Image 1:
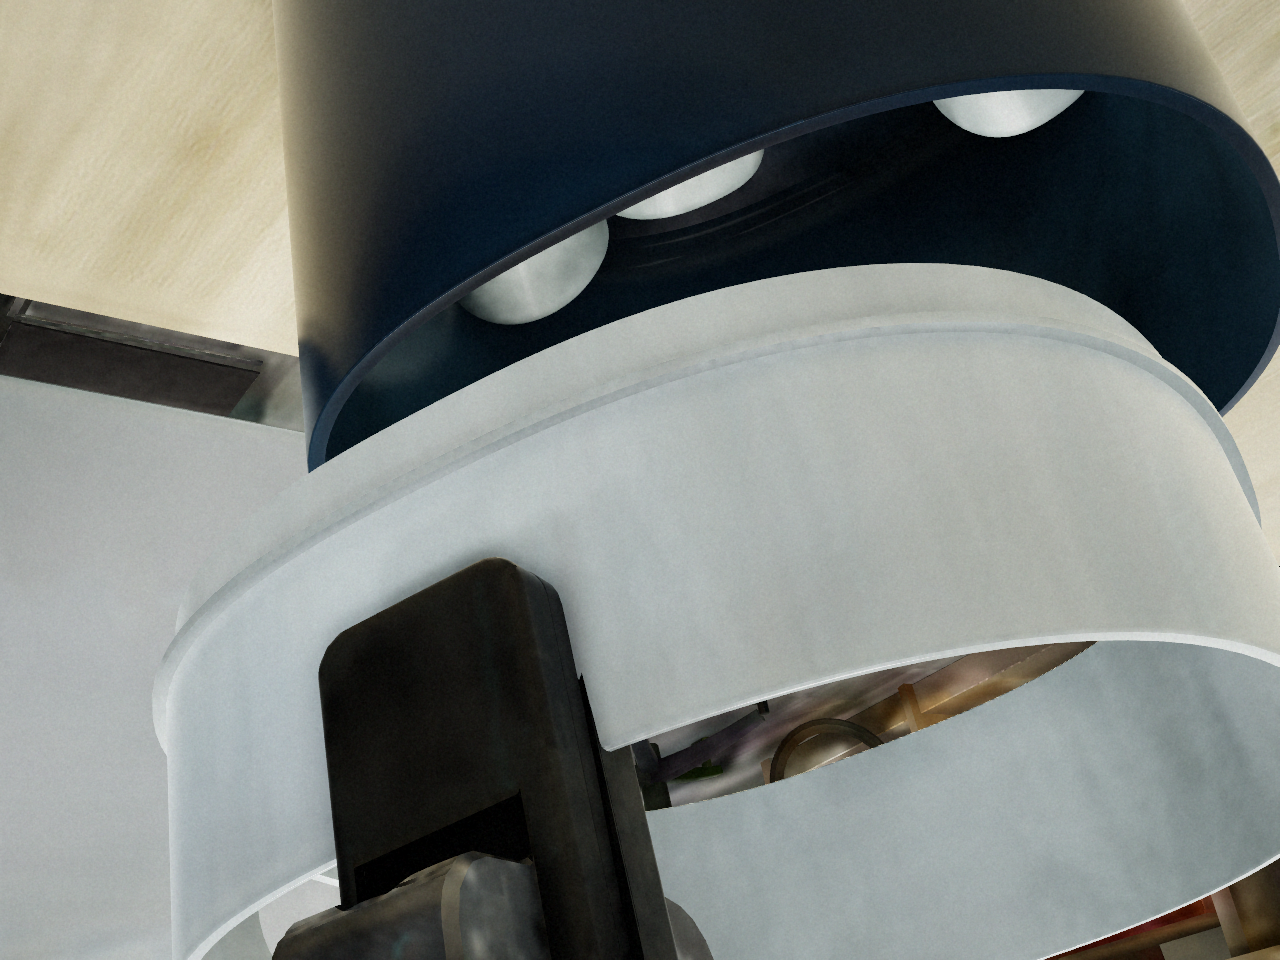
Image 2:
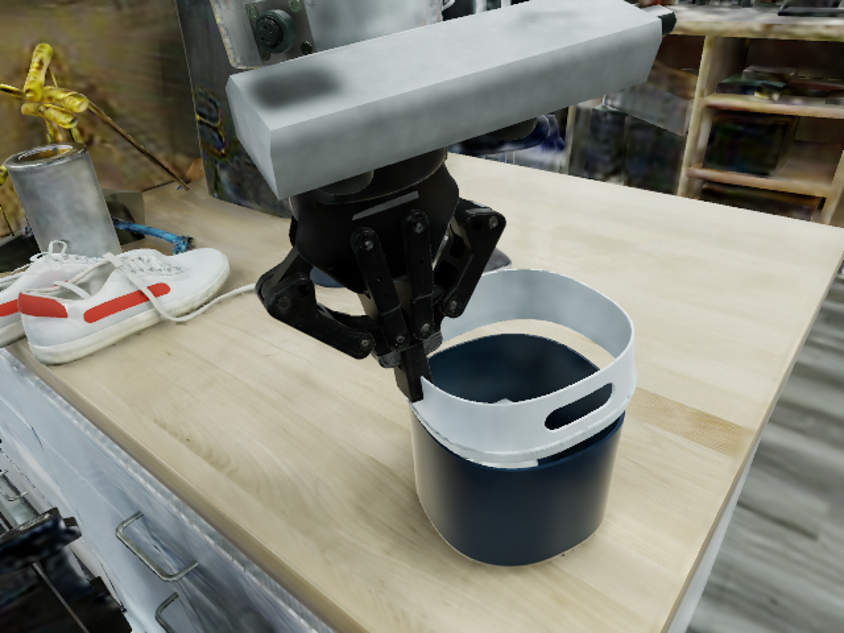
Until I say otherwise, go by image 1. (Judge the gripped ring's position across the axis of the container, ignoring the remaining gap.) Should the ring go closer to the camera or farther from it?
Farther
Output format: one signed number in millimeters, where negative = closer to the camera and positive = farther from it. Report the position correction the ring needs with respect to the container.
6.5
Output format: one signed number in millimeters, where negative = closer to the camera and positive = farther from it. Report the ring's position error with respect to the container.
-6.5
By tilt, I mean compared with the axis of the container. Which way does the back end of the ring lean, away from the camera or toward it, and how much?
Toward the camera, 6 degrees.
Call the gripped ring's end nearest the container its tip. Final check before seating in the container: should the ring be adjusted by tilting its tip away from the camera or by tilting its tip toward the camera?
It should be adjusted by tilting its tip 6° toward the camera.
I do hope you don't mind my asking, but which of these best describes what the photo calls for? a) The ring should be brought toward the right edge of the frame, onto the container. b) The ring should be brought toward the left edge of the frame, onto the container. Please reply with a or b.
a
